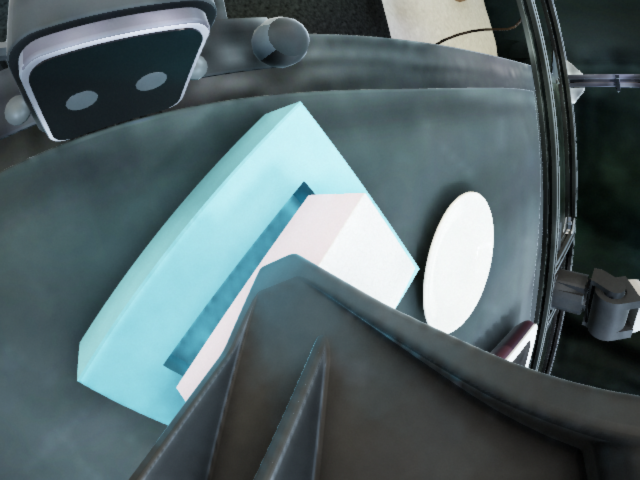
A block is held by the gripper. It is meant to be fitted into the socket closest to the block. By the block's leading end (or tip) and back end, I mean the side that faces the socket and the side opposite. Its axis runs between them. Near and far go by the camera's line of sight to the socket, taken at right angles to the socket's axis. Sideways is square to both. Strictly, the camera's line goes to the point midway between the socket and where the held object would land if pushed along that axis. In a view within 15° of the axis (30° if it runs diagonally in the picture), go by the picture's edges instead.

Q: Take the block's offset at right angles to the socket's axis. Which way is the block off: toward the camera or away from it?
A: Away from the camera, 2.2 mm.
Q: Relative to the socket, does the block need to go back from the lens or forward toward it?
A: Forward toward the lens, 2.2 mm.
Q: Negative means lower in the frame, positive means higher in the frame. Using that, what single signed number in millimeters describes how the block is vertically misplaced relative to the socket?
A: -2.1 mm
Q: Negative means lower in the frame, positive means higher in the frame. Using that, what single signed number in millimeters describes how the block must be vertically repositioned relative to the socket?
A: +2.1 mm
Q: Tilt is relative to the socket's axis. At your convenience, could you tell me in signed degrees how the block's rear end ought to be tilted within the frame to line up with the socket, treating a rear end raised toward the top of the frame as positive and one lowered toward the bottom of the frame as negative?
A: -5.7°
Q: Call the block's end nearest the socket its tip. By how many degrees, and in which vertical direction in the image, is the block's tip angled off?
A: 5.7° down
